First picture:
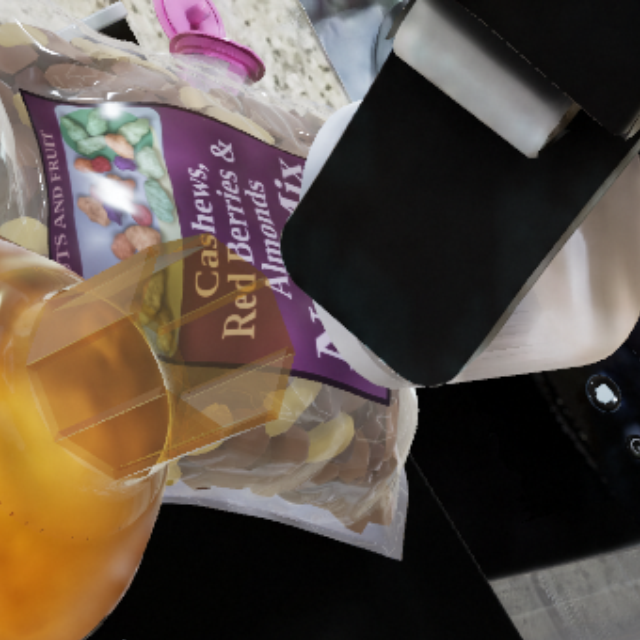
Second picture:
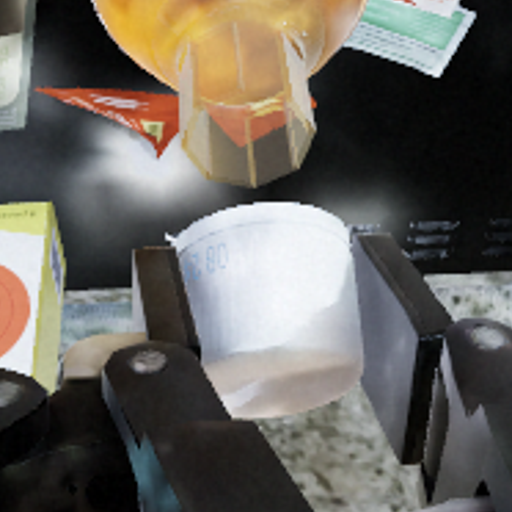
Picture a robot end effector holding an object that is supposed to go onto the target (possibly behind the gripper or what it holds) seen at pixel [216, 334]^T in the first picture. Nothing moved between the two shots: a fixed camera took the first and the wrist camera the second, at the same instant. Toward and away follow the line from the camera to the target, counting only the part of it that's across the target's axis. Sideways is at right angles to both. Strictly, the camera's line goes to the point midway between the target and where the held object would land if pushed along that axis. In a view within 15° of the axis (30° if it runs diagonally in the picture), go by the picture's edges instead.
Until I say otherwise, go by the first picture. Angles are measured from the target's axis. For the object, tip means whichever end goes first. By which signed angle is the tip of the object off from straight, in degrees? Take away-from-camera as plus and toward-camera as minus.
-3°

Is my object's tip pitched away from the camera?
No.

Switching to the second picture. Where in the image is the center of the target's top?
(247, 140)

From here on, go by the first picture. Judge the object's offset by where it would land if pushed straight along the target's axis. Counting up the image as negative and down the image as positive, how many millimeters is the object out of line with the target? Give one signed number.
-0.8 mm

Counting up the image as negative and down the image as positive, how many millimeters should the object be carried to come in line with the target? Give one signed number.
+0.8 mm

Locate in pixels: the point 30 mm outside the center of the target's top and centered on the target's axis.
(399, 248)

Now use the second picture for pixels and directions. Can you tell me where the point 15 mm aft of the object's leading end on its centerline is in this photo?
(268, 333)

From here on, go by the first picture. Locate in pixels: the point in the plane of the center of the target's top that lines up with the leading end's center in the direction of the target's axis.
(210, 328)

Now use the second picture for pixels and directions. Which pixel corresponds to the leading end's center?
(259, 252)

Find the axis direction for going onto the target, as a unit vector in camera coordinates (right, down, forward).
[0.05, -0.73, 0.68]

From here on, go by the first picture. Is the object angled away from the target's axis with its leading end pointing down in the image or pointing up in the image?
Up

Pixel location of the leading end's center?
(386, 246)

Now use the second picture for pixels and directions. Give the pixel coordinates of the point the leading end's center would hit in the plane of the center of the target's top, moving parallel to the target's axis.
(246, 136)

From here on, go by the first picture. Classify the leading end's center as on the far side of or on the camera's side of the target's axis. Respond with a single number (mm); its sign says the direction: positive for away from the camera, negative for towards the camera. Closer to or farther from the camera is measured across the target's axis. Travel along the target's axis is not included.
-0.5

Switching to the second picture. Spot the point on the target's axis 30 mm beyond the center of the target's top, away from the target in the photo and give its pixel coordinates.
(261, 260)

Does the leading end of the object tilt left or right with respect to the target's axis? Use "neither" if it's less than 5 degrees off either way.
neither

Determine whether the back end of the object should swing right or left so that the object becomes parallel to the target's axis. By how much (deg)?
0 degrees
